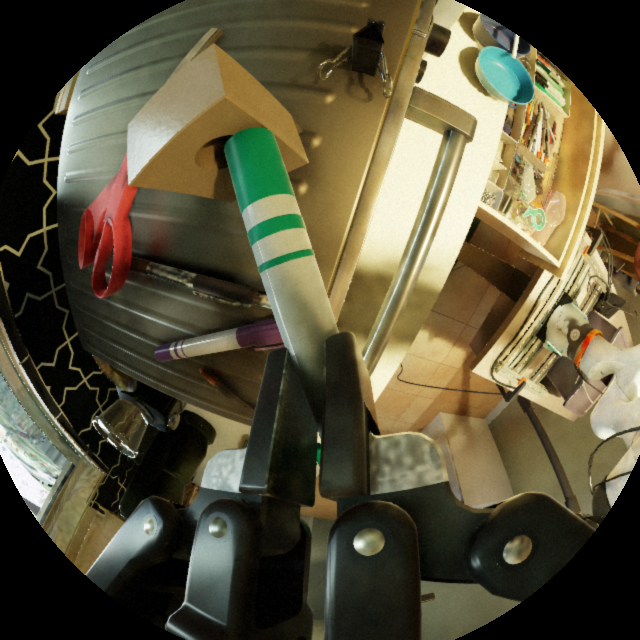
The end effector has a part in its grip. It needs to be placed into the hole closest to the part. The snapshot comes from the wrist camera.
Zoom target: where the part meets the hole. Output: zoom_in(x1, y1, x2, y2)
zoom_in(110, 70, 340, 300)
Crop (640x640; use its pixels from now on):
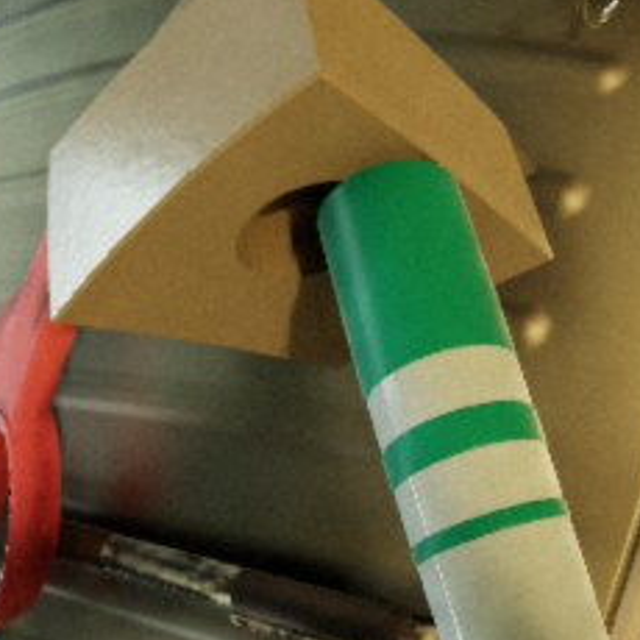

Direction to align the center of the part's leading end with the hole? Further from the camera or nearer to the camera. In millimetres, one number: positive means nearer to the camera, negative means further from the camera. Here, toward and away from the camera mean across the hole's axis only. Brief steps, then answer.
Leading end at [387, 202], hole at [317, 232]
Gap along the axis ≈ 0.3 mm
Pushed straight in, it lands at [386, 200]
Its miss has a component of 10.7 px nearer to the camera
Scale that way ≈ 5.16 px/mm
Offset = 10.7 / 5.16 = 2.1 mm
=> -2.1

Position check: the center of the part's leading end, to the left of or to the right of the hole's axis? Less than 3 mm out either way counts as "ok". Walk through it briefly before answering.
Leading end at [387, 202], hole at [317, 232]
Gap along the axis ≈ 0.3 mm
Pushed straight in, it lands at [386, 200]
Its miss has a component of 75.2 px to the right
Scale that way ≈ 9.88 px/mm
Offset = 75.2 / 9.88 = 7.6 mm
=> right
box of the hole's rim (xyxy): [236, 180, 397, 277]
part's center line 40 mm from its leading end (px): [500, 565]
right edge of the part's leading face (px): [457, 185]
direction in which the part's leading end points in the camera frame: [-0.31, -0.94, -0.16]
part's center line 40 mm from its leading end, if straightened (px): [495, 567]
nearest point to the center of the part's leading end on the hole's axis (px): [317, 234]
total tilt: 1°
